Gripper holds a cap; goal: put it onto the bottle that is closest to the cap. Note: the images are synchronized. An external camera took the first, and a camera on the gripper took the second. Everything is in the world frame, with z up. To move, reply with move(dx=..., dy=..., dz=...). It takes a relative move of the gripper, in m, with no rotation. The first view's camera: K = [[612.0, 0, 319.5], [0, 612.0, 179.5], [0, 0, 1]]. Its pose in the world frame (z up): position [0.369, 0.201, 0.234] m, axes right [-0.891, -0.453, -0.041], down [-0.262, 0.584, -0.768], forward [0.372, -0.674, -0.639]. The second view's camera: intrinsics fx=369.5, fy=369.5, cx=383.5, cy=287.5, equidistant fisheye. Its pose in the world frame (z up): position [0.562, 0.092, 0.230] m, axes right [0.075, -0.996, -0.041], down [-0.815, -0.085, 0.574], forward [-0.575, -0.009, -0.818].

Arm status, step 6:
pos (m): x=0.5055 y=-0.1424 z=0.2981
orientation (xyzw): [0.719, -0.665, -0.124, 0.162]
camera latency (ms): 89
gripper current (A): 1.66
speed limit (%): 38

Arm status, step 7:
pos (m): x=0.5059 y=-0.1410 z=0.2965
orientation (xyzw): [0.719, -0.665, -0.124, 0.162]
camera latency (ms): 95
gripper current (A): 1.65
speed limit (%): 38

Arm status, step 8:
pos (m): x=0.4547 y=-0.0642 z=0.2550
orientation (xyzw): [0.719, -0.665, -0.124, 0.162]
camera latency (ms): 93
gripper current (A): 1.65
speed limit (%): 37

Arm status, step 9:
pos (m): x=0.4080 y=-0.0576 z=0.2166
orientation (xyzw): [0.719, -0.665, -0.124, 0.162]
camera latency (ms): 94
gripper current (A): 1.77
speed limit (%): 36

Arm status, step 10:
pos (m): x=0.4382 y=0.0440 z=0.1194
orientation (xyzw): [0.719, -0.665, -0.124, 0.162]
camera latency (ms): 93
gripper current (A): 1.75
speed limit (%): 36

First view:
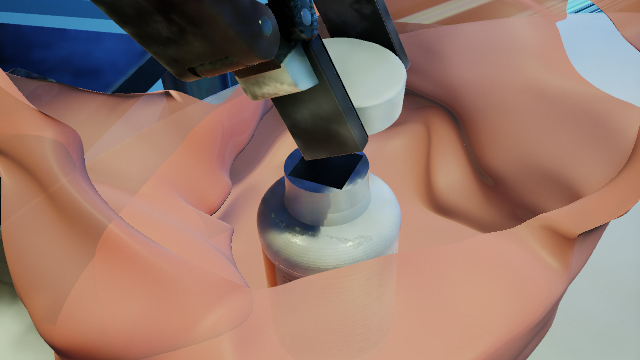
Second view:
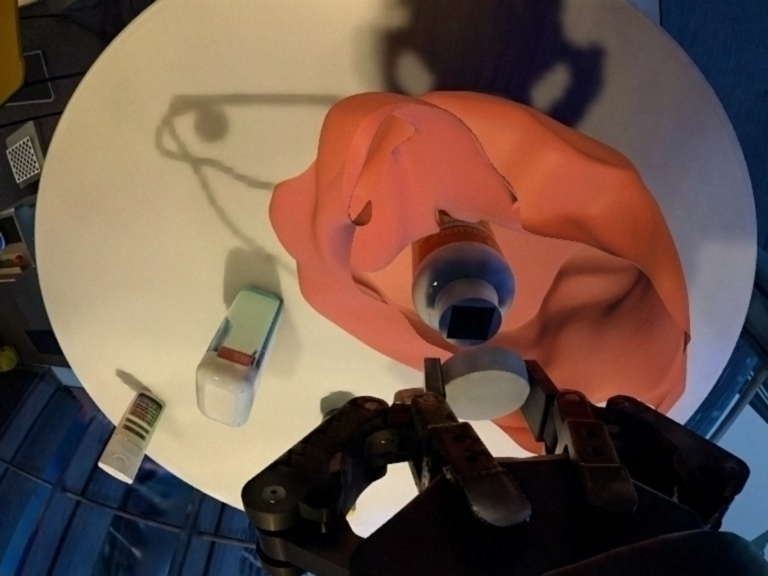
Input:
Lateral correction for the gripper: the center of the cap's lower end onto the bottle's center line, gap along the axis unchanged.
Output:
move(dx=0.0060, dy=0.0026, dz=0.0000)
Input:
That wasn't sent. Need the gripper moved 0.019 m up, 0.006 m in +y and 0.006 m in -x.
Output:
move(dx=-0.0060, dy=0.0060, dz=0.0190)
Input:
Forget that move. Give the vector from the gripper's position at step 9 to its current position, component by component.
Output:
x=0.0302 y=0.1016 z=-0.0972
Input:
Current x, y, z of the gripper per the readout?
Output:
x=0.4382 y=0.0440 z=0.1194
